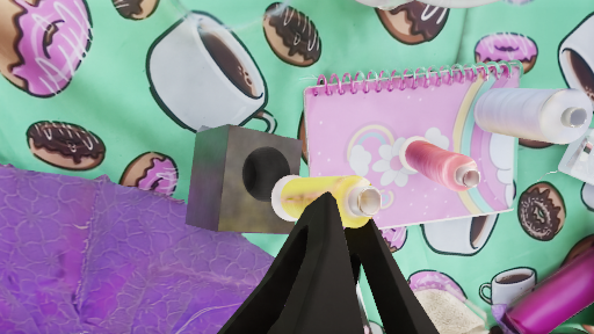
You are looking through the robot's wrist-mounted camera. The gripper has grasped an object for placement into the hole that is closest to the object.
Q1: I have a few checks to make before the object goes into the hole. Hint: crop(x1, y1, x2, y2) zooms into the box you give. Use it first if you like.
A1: crop(140, 40, 410, 310)
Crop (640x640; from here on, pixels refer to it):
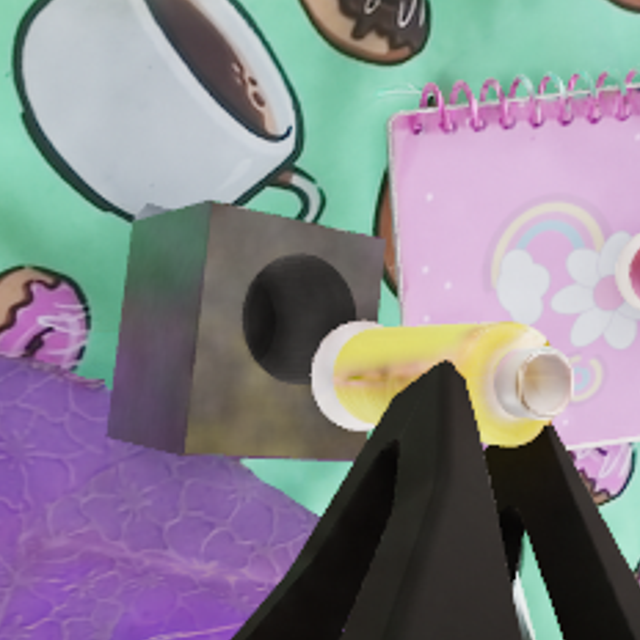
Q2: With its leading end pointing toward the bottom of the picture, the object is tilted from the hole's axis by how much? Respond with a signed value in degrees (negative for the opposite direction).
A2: 0.6
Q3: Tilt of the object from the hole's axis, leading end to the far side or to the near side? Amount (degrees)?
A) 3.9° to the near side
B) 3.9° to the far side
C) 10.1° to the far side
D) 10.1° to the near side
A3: C
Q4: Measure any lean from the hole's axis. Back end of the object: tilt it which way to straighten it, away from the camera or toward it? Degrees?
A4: Away from the camera, 10.1°
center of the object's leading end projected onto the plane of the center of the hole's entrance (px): [351, 374]
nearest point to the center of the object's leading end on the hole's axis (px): [310, 318]
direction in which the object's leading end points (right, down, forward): [-0.44, 0.05, 0.90]
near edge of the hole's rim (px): [242, 317]
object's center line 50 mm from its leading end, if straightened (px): [538, 385]
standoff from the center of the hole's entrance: 3 mm
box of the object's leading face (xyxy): [310, 321, 409, 429]
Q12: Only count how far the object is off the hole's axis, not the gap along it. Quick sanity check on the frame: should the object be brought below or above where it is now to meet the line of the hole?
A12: Above
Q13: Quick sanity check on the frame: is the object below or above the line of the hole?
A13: Below
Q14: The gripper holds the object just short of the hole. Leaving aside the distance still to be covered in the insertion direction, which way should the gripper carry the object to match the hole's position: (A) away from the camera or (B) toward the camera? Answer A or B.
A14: B
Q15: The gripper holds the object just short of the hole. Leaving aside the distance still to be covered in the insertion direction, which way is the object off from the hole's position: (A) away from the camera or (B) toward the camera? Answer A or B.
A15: A
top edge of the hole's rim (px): [302, 252]
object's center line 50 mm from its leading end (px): [495, 382]
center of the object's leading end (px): [361, 375]
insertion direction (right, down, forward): [-0.59, 0.03, 0.81]
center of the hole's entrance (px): [301, 319]
